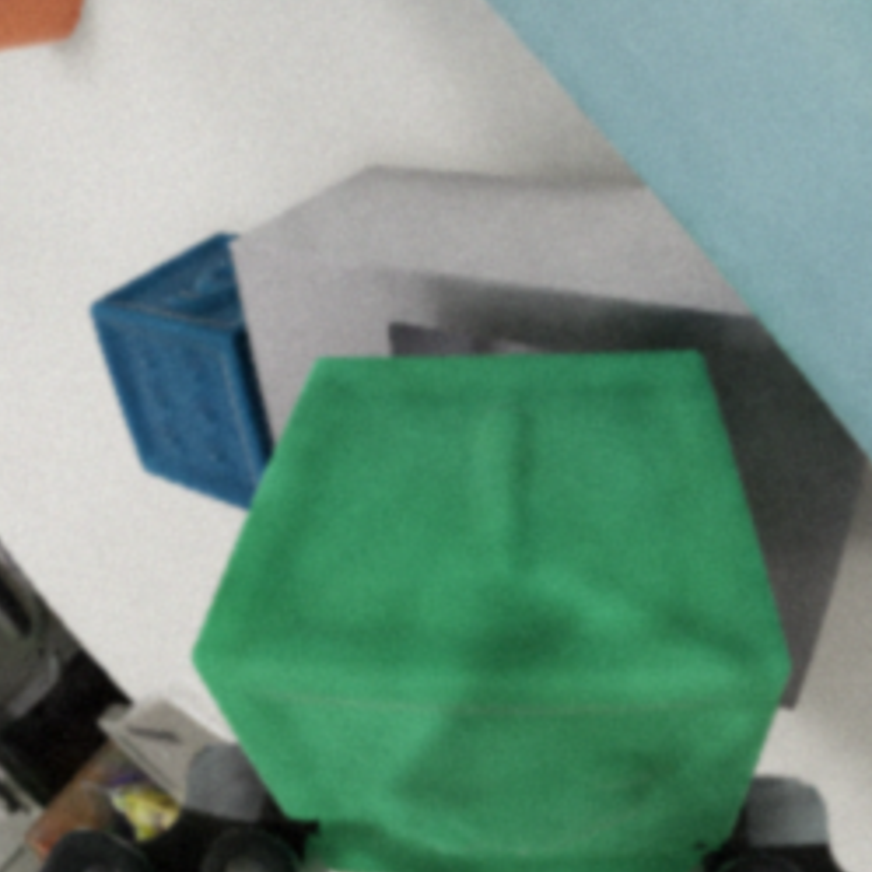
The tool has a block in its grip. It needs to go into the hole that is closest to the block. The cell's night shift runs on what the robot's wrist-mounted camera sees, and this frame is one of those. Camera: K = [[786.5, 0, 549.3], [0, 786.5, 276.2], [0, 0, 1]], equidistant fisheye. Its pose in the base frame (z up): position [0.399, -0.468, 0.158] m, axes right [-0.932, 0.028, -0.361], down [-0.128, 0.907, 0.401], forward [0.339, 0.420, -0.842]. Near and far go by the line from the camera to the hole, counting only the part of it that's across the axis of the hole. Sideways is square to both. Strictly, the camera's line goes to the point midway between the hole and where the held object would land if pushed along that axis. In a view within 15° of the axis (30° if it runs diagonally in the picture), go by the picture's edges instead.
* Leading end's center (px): [515, 495]
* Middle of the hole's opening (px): [533, 472]
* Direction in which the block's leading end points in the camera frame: [0.00, -0.45, 0.89]

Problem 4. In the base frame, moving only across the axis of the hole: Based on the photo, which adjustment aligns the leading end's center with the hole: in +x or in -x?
+x

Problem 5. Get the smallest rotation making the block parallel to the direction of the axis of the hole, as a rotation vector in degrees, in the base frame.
[2, 21, 0]

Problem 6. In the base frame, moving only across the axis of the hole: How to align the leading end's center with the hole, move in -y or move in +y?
+y

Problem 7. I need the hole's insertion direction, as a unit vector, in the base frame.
[0.00, 0.00, -1.00]

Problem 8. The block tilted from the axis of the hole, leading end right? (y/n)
No

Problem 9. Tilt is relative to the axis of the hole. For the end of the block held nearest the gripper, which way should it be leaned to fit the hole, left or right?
left

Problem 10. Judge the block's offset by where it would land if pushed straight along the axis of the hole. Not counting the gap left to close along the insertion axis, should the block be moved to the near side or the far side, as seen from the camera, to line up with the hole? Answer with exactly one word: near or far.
far

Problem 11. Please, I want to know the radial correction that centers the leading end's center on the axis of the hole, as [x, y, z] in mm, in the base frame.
[5.5, 11.8, 0.0]

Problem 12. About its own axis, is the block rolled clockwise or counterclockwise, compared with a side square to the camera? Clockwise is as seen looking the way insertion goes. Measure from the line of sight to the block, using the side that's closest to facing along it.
Counterclockwise
